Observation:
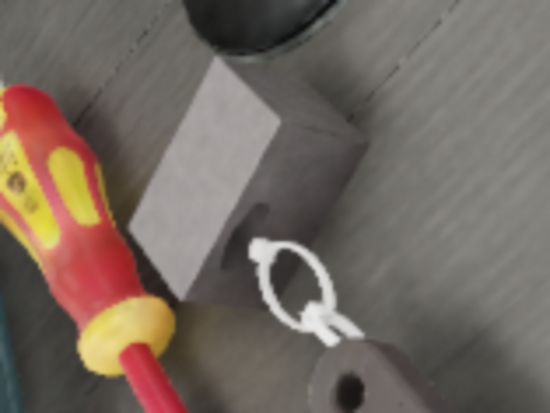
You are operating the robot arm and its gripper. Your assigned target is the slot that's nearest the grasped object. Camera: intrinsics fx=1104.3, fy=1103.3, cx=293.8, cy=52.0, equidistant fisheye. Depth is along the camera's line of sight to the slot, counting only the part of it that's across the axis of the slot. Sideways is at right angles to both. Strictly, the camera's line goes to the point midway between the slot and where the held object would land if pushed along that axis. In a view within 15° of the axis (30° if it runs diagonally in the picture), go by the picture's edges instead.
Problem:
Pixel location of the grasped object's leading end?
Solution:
(255, 241)
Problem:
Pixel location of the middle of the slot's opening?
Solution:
(244, 237)
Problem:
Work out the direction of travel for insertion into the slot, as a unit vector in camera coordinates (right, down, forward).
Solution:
[-0.51, -0.46, 0.73]
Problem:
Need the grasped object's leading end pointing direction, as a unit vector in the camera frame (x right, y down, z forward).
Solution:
[-0.51, -0.44, 0.74]
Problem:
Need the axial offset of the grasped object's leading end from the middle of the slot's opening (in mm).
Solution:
1.3
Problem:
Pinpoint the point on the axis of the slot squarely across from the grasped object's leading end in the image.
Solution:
(247, 241)
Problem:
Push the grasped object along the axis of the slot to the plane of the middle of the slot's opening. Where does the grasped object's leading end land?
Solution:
(252, 238)
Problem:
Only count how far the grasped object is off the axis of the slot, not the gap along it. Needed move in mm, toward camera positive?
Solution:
1.7 mm
